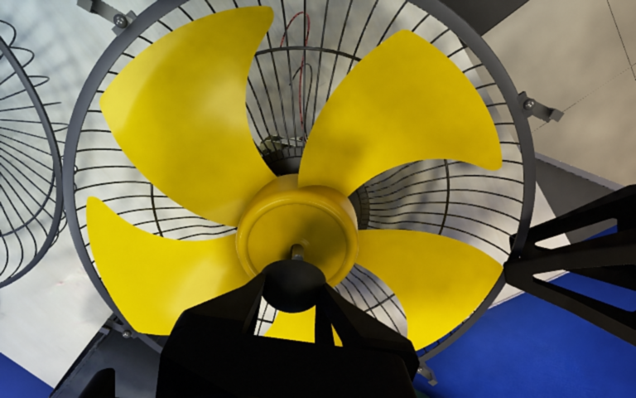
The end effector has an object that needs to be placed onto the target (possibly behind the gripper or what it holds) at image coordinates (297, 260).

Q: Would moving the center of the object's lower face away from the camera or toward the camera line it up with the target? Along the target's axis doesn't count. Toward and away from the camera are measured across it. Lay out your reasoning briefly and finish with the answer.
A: Leading end at (292, 280), target at (297, 260)
Gap along the axis ≈ 11.8 mm
Pushed straight on, it lands at (294, 268)
Its miss has a component of 8.3 px away from the camera
Scale that way ≈ 1.43 px/mm
Offset = 8.3 / 1.43 = 5.8 mm
=> Toward
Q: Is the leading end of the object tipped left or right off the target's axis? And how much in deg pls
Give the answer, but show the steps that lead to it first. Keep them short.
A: Leading end at (292, 280)
10 mm back along its center line: (291, 296)
If it were straight, that would be at (291, 293)
The difference has a component of 0.2 px left
At about 1.9 px/mm, that's 0.2 / 1.9 = 0.1 mm
Its back end leans asin(0.1 / 10) = 1° that way, so its leading end points right
=> Right, 1°
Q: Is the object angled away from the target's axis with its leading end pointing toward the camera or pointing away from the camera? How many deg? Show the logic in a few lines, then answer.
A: Leading end at (292, 280)
10 mm back along its center line: (291, 296)
If it were straight, that would be at (291, 293)
The difference has a component of 4.3 px away from the camera
At about 1.51 px/mm, that's 4.3 / 1.51 = 2.8 mm
Its back end leans asin(2.8 / 10) = 16° that way, so its leading end points toward the camera
=> Toward, 16°
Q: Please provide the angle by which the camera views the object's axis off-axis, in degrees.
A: 55°
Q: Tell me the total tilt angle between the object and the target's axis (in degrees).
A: 17°
